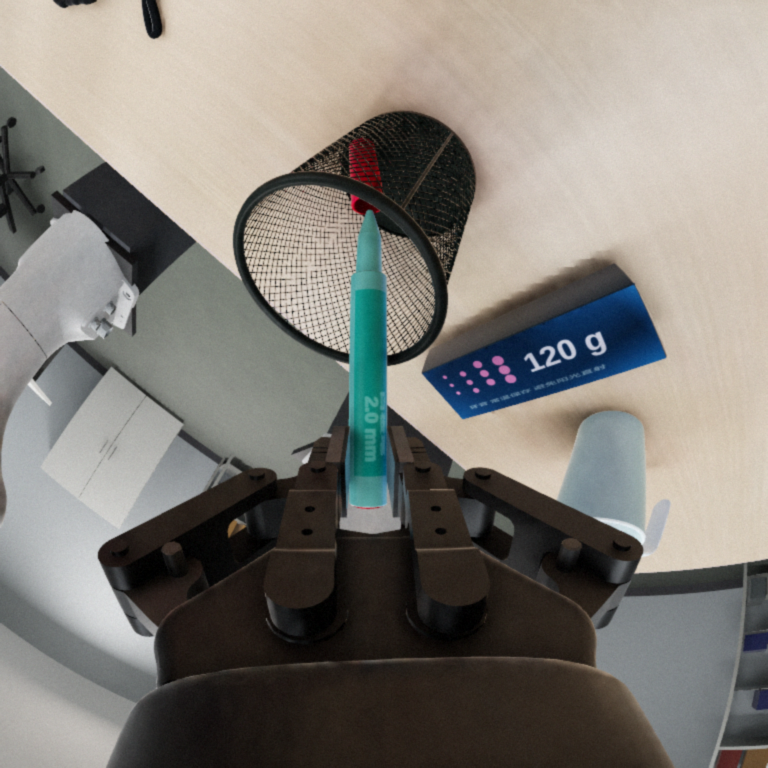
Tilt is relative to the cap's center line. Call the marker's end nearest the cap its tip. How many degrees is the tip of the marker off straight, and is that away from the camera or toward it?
5.3°, toward the camera
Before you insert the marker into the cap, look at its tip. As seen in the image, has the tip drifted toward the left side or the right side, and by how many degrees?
The right side, 6.3 degrees
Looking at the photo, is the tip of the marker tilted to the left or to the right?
To the right.
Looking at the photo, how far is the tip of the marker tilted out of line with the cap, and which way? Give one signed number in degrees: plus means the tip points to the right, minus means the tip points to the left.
6.3°
